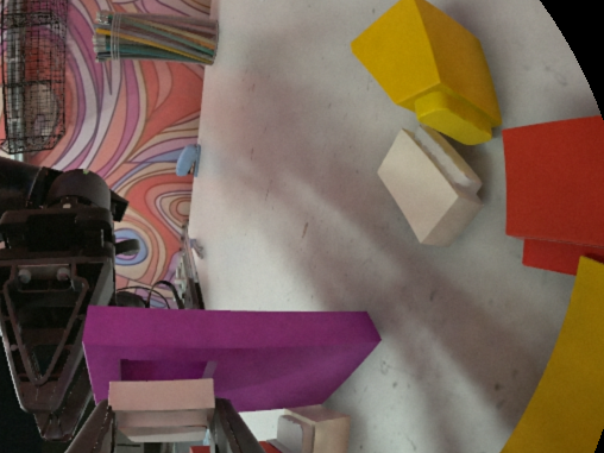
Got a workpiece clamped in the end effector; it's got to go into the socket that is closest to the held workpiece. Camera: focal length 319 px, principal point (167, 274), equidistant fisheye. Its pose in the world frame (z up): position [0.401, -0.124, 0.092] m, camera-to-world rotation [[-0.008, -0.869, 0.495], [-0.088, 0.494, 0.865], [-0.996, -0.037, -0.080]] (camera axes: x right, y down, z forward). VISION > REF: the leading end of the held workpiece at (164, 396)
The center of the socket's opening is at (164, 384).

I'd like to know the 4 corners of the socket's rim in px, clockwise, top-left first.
(117, 359), (218, 361), (201, 402), (120, 401)

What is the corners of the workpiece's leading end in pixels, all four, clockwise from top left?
(109, 381), (212, 377), (208, 406), (128, 408)

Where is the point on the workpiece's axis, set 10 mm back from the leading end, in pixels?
(164, 423)

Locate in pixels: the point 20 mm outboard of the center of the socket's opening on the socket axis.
(166, 435)

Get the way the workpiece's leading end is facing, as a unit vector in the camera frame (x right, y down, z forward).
[-0.01, -0.77, 0.64]

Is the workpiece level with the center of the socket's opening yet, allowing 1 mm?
no

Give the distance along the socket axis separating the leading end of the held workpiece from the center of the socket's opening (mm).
6.2

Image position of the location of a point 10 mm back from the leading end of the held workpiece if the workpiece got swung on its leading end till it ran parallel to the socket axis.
(165, 422)

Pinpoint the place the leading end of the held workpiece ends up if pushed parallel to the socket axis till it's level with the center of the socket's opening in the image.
(164, 380)

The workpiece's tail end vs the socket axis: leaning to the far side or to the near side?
far side

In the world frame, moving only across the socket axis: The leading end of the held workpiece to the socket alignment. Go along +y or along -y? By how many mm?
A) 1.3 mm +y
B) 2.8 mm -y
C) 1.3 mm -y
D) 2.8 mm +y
D

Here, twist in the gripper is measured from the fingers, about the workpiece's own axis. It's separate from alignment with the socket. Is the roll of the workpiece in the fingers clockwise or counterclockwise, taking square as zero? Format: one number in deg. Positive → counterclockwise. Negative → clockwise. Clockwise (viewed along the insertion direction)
6

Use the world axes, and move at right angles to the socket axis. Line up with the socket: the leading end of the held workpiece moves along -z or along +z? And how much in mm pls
0.3 mm -z

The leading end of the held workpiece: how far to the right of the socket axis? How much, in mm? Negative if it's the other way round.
-0.1

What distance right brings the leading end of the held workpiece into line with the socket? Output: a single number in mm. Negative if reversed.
0.1

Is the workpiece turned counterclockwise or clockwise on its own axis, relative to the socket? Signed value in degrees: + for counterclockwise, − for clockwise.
10

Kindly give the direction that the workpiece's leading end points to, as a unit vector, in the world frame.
[0.99, 0.17, -0.01]

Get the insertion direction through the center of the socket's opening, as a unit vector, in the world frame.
[0.95, 0.31, 0.00]

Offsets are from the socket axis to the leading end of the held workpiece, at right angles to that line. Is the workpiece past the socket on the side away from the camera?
No
